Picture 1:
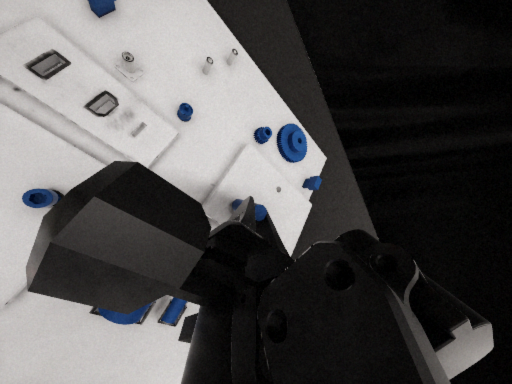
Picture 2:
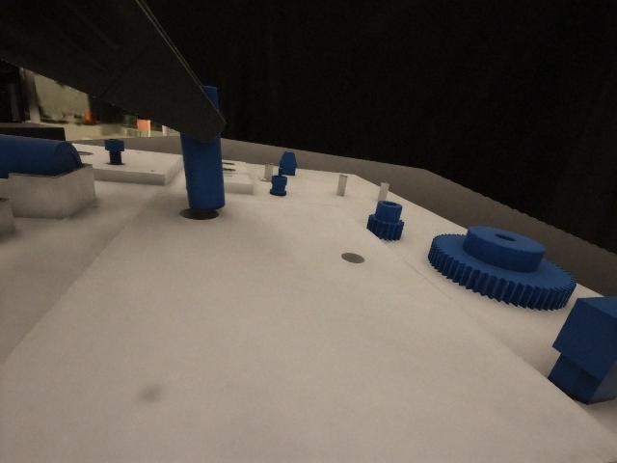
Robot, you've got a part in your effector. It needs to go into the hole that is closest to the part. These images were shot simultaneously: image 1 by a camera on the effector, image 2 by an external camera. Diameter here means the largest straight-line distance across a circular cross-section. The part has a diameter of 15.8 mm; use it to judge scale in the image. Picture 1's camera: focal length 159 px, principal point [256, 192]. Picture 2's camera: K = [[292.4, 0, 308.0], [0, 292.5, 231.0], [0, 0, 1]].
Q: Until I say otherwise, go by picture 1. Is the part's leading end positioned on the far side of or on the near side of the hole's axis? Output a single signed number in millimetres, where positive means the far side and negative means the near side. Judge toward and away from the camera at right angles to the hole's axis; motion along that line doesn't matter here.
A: +1
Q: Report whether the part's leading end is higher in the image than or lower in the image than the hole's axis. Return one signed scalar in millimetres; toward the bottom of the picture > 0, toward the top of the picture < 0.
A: -3
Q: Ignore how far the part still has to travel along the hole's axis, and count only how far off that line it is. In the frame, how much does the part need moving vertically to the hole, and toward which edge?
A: 3 mm, toward the bottom edge
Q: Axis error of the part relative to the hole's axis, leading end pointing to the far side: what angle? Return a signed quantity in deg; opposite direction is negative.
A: +1
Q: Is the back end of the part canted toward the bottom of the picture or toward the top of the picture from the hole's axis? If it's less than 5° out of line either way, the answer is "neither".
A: down
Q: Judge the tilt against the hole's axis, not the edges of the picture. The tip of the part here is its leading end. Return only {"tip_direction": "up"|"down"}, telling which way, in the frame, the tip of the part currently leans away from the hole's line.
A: {"tip_direction": "up"}
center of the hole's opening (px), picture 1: [235, 207]
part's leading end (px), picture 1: [237, 205]
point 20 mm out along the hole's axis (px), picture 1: [243, 208]
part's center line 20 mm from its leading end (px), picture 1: [245, 208]
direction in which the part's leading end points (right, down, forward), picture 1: [-0.51, -0.07, 0.86]
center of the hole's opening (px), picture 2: [199, 213]
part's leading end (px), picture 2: [207, 205]
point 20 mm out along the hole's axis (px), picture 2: [200, 169]
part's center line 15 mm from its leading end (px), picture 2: [204, 173]
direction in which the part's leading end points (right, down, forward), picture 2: [-0.04, 0.92, 0.40]
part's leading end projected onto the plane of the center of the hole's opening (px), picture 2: [207, 213]
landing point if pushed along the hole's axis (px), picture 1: [236, 205]
